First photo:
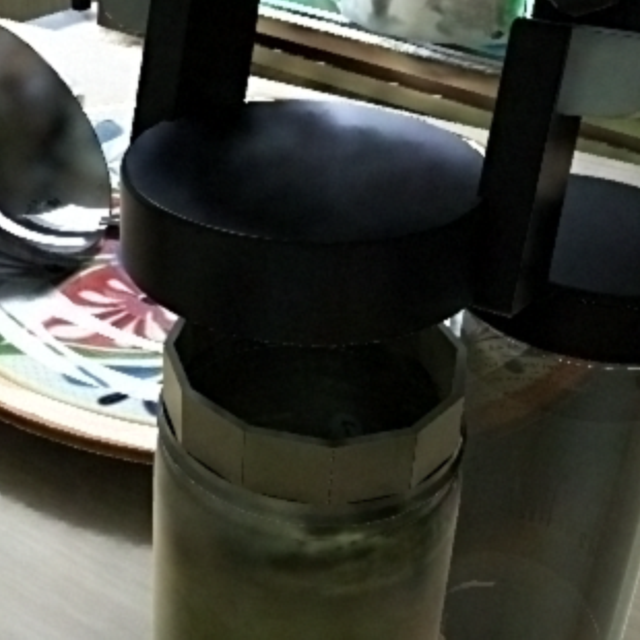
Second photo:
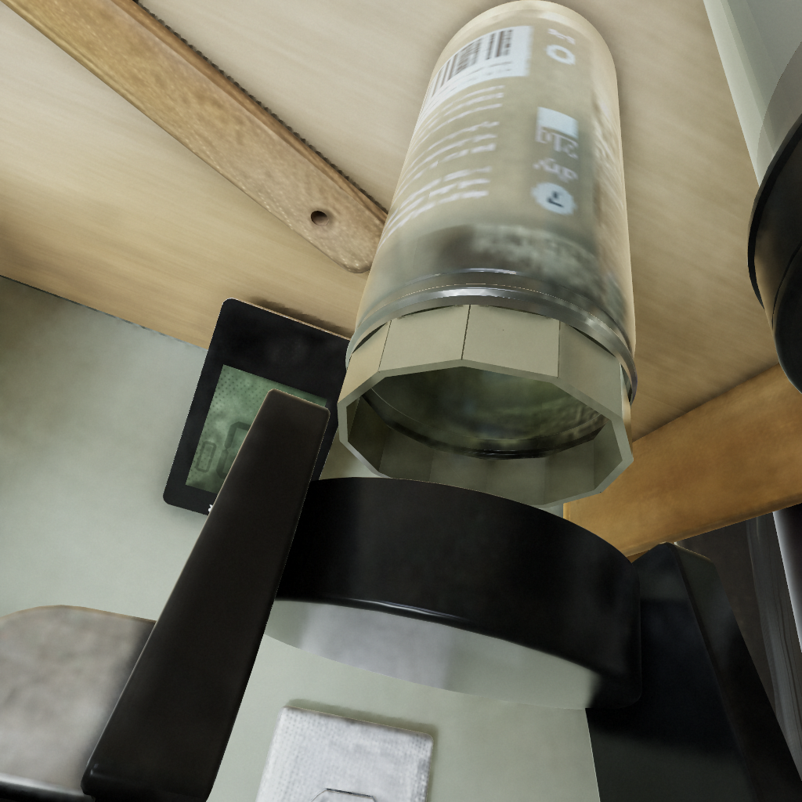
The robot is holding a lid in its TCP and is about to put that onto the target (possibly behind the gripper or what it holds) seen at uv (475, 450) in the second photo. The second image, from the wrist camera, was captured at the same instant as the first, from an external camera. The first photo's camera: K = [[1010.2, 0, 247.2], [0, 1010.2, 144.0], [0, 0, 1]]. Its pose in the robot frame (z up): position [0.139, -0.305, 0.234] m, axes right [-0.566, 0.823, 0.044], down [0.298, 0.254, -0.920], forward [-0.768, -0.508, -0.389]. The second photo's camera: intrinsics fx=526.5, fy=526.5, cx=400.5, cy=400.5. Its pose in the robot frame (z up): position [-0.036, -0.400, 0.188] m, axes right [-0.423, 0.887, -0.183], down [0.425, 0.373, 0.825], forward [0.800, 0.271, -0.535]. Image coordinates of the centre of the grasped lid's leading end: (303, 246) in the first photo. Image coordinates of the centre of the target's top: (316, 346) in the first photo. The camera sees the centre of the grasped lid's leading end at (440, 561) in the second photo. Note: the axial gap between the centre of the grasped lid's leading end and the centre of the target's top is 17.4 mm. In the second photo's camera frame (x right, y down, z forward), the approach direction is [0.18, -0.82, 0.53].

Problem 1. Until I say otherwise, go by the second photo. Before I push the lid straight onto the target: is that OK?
No. Move the lid 3.0 mm right and 1.7 mm toward the camera. Then slide it straight on.
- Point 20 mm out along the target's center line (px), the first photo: (326, 226)
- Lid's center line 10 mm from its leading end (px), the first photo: (306, 180)
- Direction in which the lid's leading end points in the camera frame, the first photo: [-0.02, 0.93, 0.37]
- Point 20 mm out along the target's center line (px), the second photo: (460, 580)
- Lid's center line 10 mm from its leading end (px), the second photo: (427, 636)
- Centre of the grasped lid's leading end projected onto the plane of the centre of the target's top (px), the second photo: (456, 452)
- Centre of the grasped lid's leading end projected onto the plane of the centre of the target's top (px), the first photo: (295, 350)
